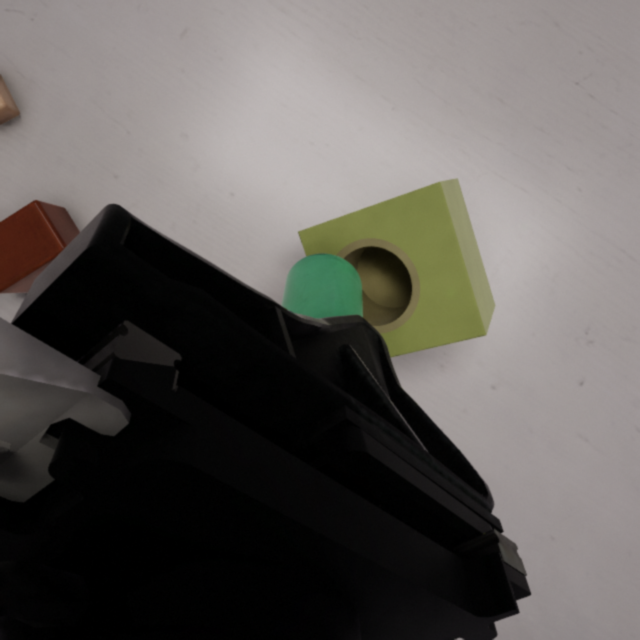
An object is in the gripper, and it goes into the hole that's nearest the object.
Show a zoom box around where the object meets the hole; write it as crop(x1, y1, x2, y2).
crop(190, 140, 460, 410)
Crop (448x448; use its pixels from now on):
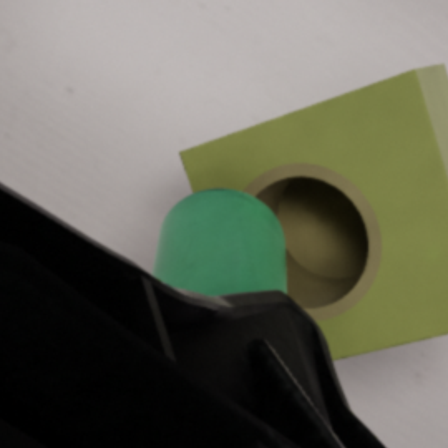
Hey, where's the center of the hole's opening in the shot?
[302, 243]
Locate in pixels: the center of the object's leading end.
[222, 241]
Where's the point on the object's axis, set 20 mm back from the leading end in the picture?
[218, 288]
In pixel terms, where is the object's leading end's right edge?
[285, 236]
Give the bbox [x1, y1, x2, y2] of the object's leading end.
[159, 185, 284, 294]
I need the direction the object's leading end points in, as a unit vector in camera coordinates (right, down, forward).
[0.04, -0.57, 0.82]
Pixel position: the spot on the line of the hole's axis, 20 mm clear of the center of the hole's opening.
[279, 261]
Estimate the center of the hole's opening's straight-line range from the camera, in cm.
23.5 cm
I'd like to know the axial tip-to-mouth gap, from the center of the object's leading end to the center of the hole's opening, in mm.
13.9 mm
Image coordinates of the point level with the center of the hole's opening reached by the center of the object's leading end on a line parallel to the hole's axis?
[240, 231]
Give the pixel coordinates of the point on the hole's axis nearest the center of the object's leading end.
[286, 255]
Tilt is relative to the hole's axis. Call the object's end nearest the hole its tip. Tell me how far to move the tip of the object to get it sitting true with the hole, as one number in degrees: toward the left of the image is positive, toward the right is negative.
-17°
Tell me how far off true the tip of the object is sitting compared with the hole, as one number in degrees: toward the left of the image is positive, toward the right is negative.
17°
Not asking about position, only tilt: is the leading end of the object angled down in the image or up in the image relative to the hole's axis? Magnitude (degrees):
Up, 19°
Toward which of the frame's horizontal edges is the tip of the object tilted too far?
Toward the top edge
